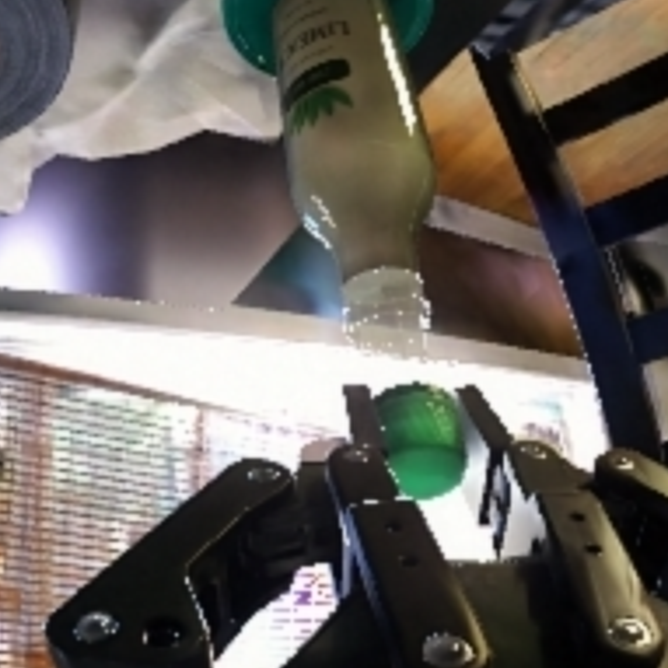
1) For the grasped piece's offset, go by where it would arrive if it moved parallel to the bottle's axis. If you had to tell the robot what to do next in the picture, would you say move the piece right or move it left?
I'd say move it left.
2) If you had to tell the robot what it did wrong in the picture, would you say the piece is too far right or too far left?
I'd say it's too far right.
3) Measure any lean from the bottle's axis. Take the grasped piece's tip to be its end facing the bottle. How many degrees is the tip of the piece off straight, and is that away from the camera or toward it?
23.7°, away from the camera
